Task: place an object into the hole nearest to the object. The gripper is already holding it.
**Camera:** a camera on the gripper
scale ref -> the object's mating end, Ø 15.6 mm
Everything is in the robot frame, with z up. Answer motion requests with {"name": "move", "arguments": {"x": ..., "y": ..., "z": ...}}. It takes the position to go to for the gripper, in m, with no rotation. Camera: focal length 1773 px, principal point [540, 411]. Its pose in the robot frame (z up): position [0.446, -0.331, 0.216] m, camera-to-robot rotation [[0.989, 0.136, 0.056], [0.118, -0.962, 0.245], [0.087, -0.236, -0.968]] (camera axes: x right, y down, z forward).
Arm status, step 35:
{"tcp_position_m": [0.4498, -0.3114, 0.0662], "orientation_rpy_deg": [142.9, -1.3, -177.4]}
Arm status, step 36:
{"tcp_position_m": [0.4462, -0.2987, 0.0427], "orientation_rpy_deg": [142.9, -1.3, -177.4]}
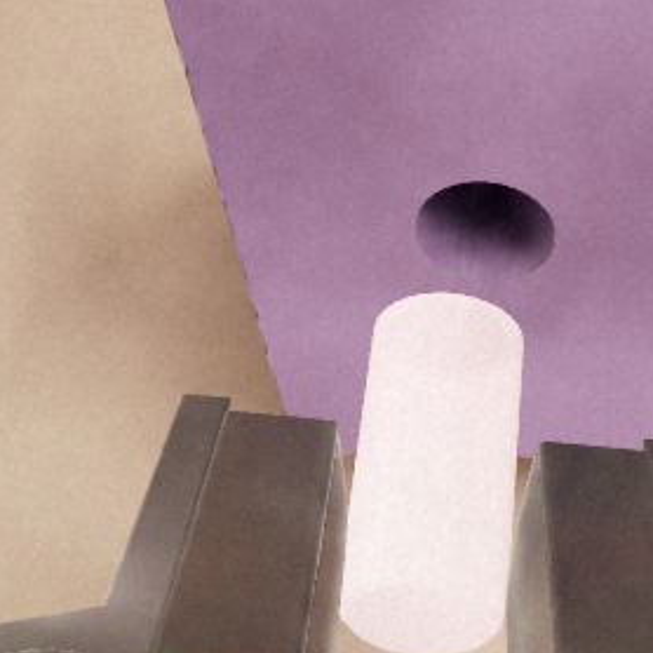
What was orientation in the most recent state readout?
[142.9, -1.3, -177.4]
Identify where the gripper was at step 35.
[0.4498, -0.3114, 0.0662]
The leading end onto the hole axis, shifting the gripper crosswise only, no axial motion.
{"name": "move", "arguments": {"x": 0.4487, "y": -0.3026, "z": 0.0340}}
